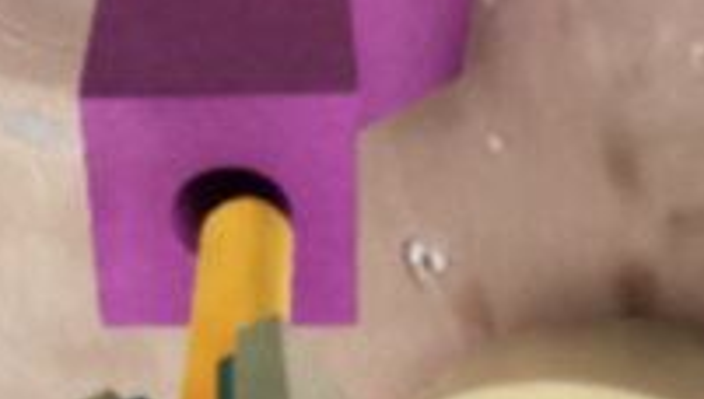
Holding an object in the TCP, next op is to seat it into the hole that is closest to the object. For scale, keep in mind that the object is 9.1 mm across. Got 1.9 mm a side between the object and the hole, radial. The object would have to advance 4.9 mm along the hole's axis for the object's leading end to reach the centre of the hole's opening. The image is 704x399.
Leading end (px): (248,222)
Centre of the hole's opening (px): (231,217)
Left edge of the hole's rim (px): (170,215)
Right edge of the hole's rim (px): (292,219)
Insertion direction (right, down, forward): [0.07, -0.51, 0.86]
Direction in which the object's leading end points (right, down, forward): [0.11, -0.49, 0.86]
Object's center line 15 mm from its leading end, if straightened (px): (246,317)
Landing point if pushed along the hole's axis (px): (248,194)
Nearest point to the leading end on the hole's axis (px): (230,245)
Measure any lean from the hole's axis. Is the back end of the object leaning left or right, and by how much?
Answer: Left, 2°
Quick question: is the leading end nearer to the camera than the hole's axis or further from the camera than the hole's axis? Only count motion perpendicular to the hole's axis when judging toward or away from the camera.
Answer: Nearer
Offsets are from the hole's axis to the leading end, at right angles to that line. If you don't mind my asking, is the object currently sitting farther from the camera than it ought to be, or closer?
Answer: closer
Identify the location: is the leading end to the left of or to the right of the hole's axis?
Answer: Right
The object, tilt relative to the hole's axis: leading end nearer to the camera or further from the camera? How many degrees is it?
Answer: Further, 1 degree
